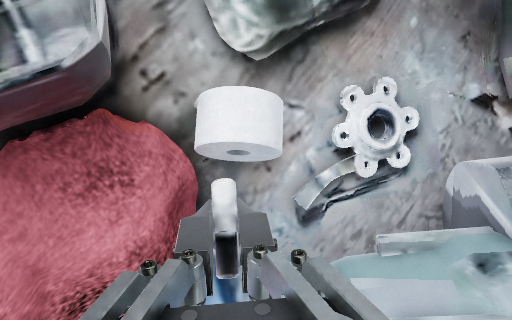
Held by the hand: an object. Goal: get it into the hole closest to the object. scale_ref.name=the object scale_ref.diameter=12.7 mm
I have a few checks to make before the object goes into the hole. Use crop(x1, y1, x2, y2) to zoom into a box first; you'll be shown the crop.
crop(120, 90, 290, 260)
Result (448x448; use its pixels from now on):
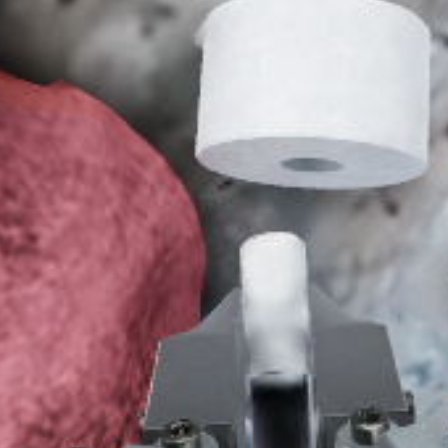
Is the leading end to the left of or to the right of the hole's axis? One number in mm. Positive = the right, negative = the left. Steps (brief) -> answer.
Leading end at [273, 239], hole at [312, 165]
Gap along the axis ≈ 16.5 mm
Pushed straight in, it lands at [277, 159]
Its miss has a component of 34.8 px to the left
Scale that way ≈ 4.88 px/mm
Offset = 34.8 / 4.88 = 7.1 mm
So: -7.1
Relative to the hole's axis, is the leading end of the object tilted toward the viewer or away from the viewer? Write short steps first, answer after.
If it were straight, the object would be seen about 82° from end-on
It's seen about 74° from end-on
Its back end leans 82 - 74 = 8° toward the viewer, so its leading end points away from the viewer
So: away
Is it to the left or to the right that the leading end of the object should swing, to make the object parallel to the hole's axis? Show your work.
Leading end at [273, 239]
30 mm back along its center line: [279, 391]
If it were straight, that would be at [264, 393]
The difference has a component of 15.4 px to the right
At about 5.24 px/mm, that's 15.4 / 5.24 = 2.9 mm
Its back end leans asin(2.9 / 30) = 6° that way, so its leading end points to the left
So: right
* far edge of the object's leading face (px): [273, 248]
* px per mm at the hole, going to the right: 4.8
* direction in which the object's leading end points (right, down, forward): [-0.07, -0.94, 0.33]
